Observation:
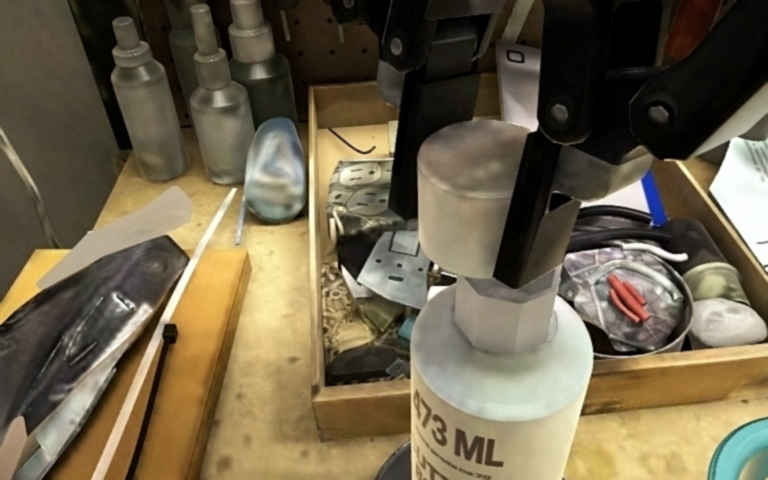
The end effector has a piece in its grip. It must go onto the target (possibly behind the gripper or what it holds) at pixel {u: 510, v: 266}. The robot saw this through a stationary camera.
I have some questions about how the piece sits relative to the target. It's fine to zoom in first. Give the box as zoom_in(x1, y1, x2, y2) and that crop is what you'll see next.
zoom_in(330, 90, 600, 360)
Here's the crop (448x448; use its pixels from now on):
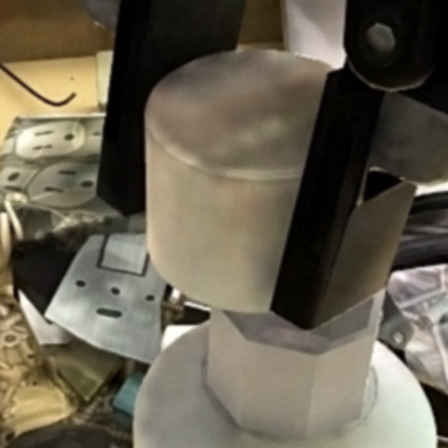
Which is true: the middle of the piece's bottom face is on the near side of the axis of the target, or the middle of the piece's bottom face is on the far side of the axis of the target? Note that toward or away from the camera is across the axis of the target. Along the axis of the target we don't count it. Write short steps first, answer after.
Leading end at (250, 242), target at (299, 292)
Gap along the axis ≈ 4.1 mm
Pushed straight on, it lands at (248, 262)
Its miss has a component of 24.3 px to the far side
Scale that way ≈ 4.27 px/mm
Offset = 24.3 / 4.27 = 5.7 mm
Final answer: Far side
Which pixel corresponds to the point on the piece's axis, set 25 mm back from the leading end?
(259, 108)
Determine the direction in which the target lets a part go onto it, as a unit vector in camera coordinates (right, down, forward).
[0.03, 0.76, 0.65]
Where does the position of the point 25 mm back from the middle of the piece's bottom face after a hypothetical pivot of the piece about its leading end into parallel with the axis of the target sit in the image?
(261, 108)
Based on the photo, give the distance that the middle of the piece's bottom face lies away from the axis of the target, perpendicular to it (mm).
10.0 mm
